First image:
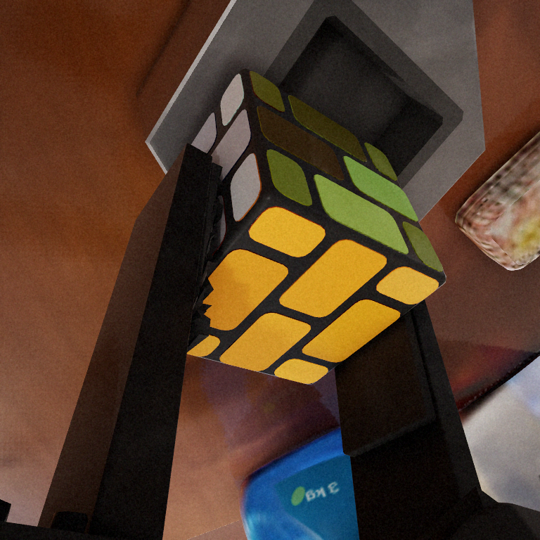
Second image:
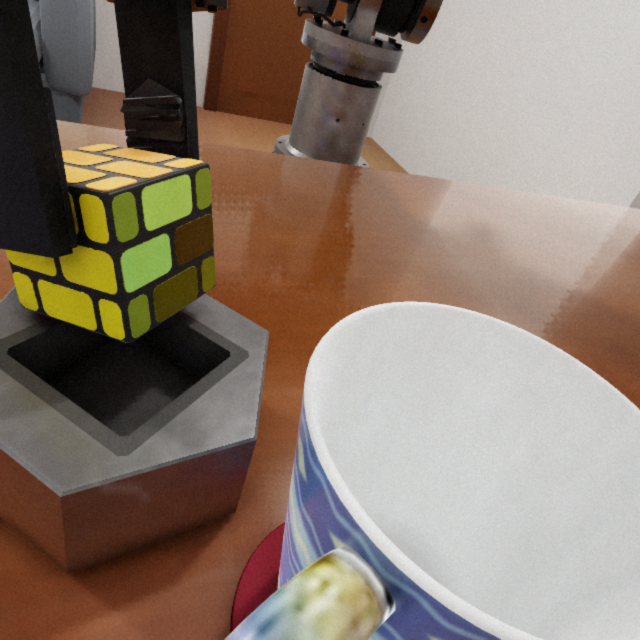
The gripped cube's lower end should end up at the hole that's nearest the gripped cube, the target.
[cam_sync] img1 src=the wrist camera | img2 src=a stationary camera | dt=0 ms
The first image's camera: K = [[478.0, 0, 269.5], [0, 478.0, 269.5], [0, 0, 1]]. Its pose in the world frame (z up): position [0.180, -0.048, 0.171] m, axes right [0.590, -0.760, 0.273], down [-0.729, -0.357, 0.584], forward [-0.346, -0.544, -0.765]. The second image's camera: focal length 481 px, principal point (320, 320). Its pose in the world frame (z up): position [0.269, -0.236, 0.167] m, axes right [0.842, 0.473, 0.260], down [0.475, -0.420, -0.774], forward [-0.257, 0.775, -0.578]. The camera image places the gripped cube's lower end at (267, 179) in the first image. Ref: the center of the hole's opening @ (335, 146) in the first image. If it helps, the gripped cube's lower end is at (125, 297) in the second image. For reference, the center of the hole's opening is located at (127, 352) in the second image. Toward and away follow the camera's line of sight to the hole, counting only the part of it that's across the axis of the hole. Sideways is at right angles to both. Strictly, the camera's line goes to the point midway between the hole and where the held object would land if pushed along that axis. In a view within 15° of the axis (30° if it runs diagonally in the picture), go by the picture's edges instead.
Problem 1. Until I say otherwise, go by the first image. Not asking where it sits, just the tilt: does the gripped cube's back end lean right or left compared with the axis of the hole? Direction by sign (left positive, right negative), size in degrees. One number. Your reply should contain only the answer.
13
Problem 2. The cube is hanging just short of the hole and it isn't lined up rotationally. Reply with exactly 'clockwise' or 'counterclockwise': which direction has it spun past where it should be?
counterclockwise
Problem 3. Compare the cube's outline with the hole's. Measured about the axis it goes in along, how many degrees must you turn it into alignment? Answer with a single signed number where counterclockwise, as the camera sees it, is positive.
-5 degrees
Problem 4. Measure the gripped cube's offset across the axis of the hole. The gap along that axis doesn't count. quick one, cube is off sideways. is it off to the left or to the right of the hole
to the left
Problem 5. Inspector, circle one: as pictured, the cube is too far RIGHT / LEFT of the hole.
Left
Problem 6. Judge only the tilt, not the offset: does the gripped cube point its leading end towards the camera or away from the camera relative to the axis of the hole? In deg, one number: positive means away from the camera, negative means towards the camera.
-3
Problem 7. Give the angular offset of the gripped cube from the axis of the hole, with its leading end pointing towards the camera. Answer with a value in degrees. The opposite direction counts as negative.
3
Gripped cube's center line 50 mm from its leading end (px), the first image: (293, 305)
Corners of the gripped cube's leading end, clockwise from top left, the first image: (242, 61), (387, 153), (285, 260), (150, 205)
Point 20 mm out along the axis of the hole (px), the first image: (361, 173)
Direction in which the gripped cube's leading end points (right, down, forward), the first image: [-0.13, -0.73, 0.67]
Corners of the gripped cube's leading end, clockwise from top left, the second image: (18, 308), (121, 260), (218, 287), (129, 346)
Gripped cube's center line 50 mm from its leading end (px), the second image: (105, 171)
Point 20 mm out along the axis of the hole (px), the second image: (129, 310)
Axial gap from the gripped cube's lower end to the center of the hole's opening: 7.0 mm
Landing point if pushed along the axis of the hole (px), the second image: (124, 310)
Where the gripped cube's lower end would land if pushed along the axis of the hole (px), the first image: (261, 170)
